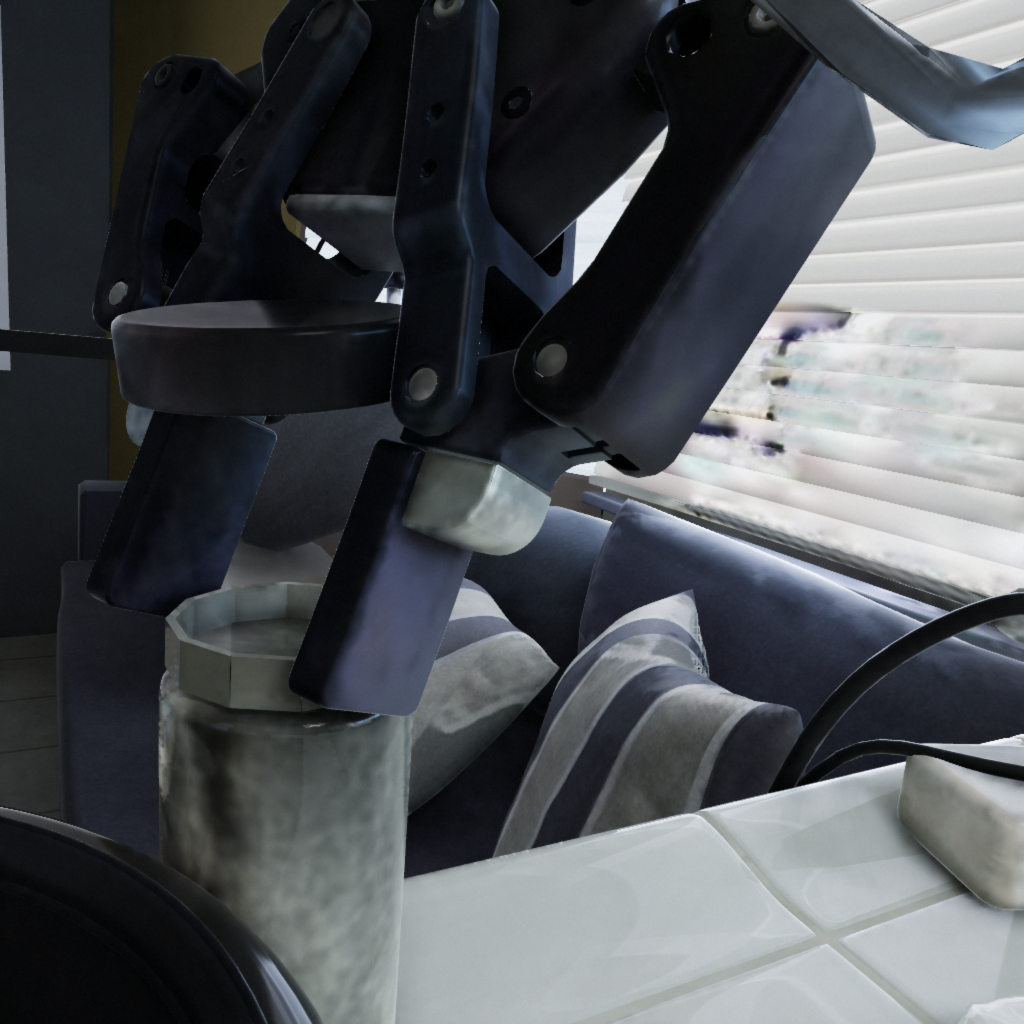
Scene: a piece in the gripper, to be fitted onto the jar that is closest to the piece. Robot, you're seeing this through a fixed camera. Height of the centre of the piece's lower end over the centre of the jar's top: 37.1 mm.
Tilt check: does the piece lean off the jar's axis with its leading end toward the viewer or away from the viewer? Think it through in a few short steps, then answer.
If it were straight, the piece would be seen about 86° from end-on
It's seen about 80° from end-on
Its rear end leans 86 - 80 = 6° toward the viewer, so its leading end points away from the viewer
Final answer: Away

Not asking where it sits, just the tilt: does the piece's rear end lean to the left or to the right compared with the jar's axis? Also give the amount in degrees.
7° left

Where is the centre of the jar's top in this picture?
(293, 616)

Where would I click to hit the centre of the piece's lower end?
(280, 385)

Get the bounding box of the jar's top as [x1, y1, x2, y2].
[168, 582, 411, 660]

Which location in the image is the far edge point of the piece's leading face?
(281, 363)

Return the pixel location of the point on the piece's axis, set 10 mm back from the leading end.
(275, 318)

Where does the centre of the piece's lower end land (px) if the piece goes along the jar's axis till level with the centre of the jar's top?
(273, 617)

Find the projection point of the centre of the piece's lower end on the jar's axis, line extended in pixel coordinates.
(302, 386)

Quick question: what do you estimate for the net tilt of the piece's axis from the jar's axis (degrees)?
9
